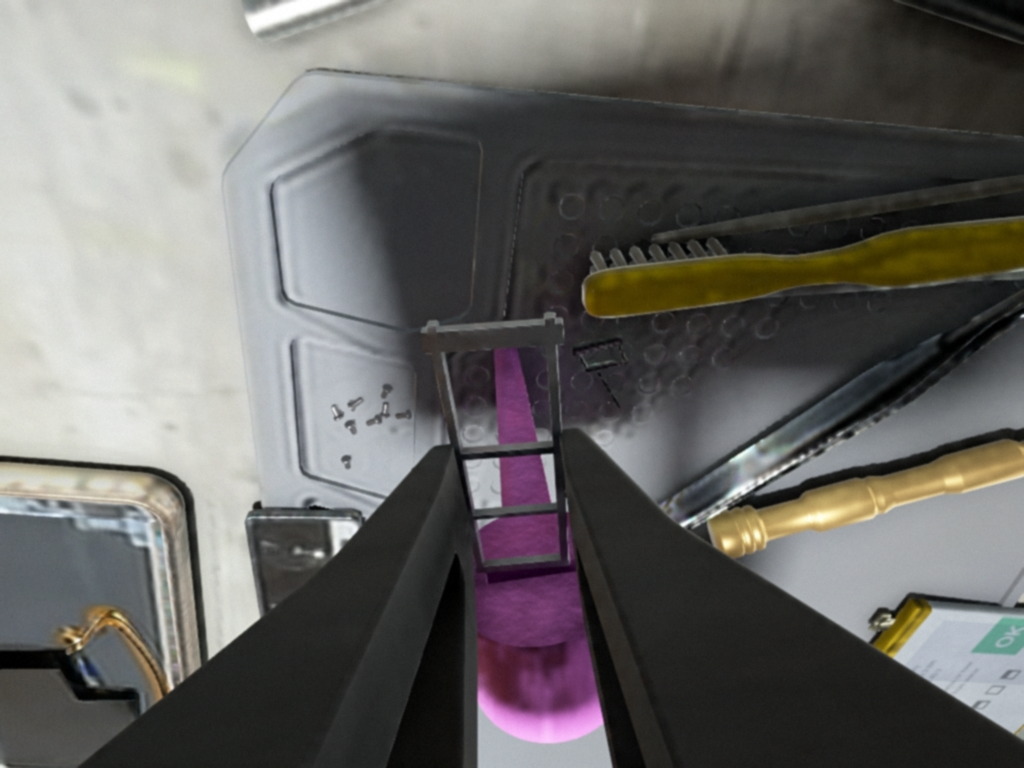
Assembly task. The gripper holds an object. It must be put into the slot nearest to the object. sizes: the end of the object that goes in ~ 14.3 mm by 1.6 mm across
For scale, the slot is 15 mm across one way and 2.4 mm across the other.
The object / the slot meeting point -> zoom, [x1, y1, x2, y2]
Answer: [320, 320, 690, 690]
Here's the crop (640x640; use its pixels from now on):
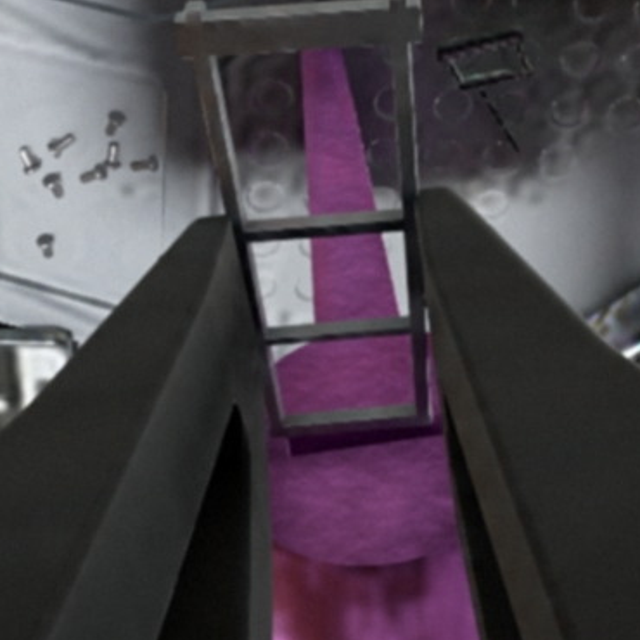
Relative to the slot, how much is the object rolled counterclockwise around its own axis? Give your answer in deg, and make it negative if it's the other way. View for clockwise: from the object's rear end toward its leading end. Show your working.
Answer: Across its leading end, its midline runs from (270, 433) to (433, 427)
Matched to the slot, that would run from (270, 441) to (433, 419)
So it's rolled about 7° clockwise
=> -7
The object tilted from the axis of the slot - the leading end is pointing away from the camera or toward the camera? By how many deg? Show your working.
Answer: If it were straight, the object would be seen about 41° from end-on
It's seen about 42° from end-on
Its rear end leans 42 - 41 = 1° away from the camera, so its leading end points toward the camera
=> 1° toward
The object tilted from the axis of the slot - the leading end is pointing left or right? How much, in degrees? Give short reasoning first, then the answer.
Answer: Leading end at (351, 430)
30 mm back along its center line: (311, 147)
If it were straight, that would be at (305, 150)
The difference has a component of 6.6 px right
At about 13.8 px/mm, that's 6.6 / 13.8 = 0.5 mm
Its rear end leans asin(0.5 / 30) = 1° that way, so its leading end points left
=> 1° left
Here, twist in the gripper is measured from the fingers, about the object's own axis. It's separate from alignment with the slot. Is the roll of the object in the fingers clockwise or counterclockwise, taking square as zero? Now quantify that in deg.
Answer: 5° clockwise
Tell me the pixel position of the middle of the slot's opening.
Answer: (372, 434)
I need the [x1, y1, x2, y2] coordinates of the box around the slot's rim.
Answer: [286, 411, 460, 457]
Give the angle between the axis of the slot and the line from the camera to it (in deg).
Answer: 41
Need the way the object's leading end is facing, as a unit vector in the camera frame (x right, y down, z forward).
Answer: [0.11, 0.83, 0.55]
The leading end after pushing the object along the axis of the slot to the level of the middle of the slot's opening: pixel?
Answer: (352, 438)
